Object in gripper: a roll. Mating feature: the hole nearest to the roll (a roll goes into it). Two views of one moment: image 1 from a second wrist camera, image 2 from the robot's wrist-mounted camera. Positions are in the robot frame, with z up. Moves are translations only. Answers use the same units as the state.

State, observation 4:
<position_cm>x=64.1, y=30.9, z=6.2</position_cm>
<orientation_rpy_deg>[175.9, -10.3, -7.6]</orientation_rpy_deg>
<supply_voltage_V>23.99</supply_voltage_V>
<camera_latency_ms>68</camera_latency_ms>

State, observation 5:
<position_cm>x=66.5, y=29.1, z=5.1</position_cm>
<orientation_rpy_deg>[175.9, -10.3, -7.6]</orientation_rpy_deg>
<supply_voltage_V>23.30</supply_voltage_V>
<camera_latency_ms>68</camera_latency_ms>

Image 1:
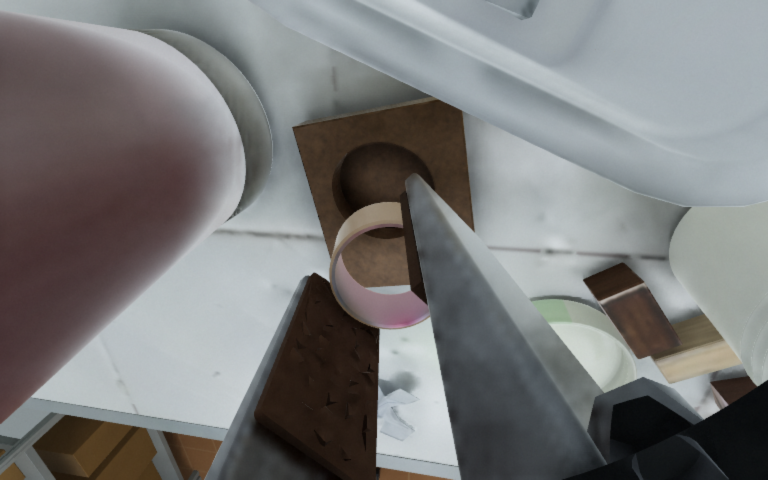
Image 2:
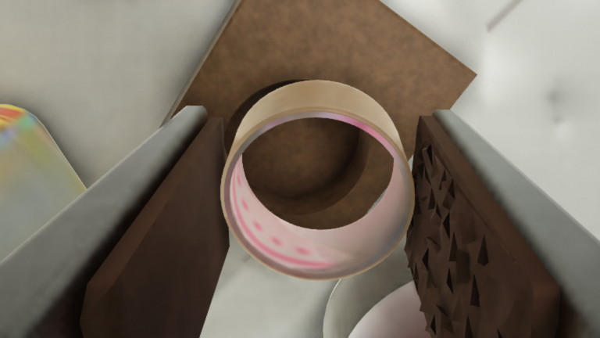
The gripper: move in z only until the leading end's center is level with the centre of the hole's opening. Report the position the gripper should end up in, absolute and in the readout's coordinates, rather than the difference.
x=66.5, y=29.1, z=2.1
